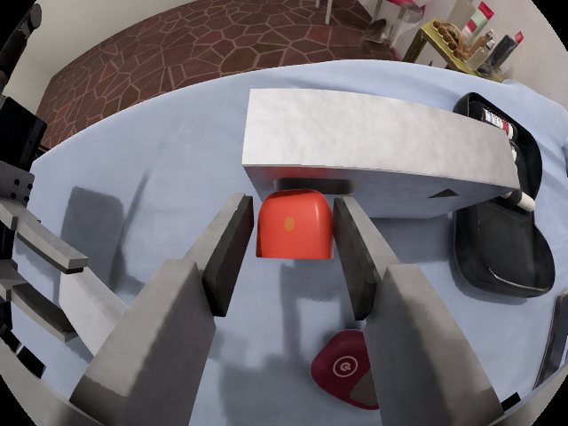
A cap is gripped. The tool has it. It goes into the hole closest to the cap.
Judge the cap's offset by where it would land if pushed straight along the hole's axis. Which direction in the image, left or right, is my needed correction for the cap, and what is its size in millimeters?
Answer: Right, 7.9 mm
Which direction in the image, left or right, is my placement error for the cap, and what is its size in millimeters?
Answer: Left, 7.9 mm
